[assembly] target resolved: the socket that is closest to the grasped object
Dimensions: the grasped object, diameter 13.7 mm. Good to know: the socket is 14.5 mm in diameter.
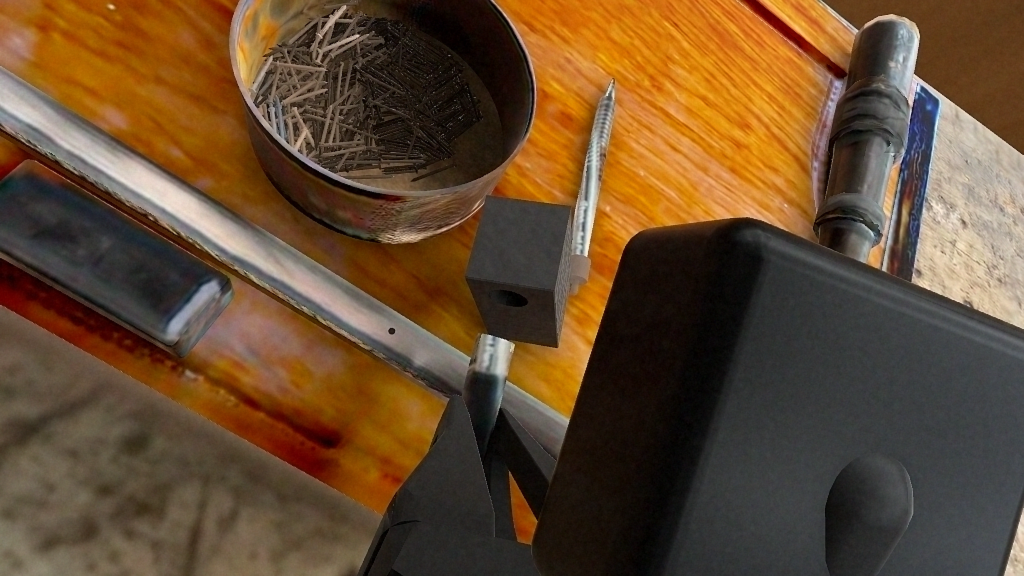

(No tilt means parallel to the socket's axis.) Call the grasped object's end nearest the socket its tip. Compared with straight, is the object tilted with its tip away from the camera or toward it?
It's tilted with its tip toward the camera.
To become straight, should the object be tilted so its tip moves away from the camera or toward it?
It should be tilted so its tip moves away from the camera.
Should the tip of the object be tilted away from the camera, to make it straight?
Yes
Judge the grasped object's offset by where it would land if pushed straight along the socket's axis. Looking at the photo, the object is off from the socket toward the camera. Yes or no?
No
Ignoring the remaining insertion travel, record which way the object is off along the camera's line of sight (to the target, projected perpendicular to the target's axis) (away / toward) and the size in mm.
Away, 2.3 mm
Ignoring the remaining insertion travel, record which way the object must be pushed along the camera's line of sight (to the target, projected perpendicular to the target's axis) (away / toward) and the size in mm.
Toward, 2.3 mm
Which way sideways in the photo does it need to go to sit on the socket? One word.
right
